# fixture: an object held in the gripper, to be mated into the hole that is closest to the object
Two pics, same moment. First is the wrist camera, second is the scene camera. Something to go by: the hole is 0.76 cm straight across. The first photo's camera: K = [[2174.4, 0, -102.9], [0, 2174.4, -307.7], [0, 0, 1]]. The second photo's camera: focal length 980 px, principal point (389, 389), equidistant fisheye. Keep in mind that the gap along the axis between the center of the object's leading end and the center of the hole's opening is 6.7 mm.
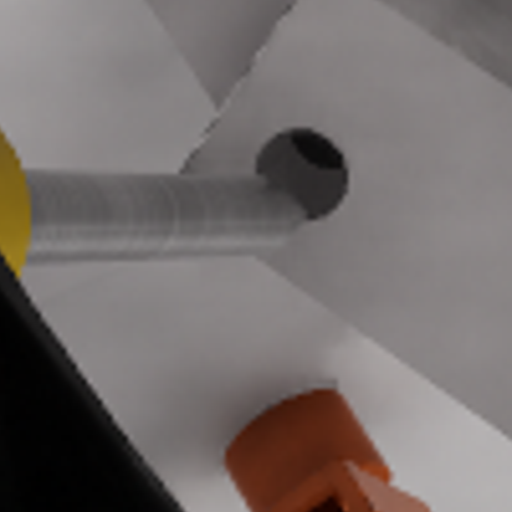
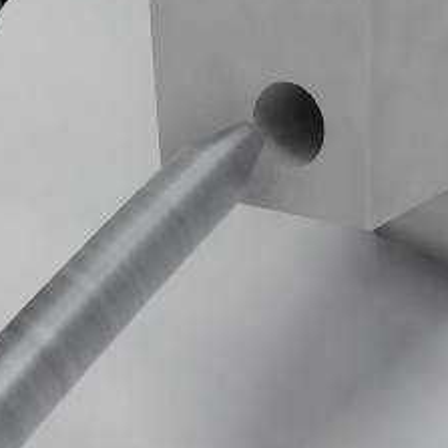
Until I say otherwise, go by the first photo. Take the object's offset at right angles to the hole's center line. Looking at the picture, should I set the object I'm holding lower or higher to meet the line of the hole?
higher
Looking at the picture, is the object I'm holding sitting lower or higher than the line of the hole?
lower
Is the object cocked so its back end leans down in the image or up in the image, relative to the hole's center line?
Up
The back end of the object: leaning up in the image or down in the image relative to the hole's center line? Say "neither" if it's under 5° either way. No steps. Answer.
Up
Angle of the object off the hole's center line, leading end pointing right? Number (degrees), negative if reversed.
17.9
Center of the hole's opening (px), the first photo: (301, 175)
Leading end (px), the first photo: (290, 215)
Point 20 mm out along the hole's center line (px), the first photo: (267, 228)
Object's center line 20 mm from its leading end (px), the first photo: (170, 216)
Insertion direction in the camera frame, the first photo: [0.30, 0.02, 0.95]
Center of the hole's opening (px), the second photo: (288, 124)
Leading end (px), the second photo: (252, 133)
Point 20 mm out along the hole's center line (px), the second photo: (115, 189)
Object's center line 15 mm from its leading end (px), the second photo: (133, 254)
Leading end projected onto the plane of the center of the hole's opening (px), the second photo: (302, 115)
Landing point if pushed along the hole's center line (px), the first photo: (300, 198)
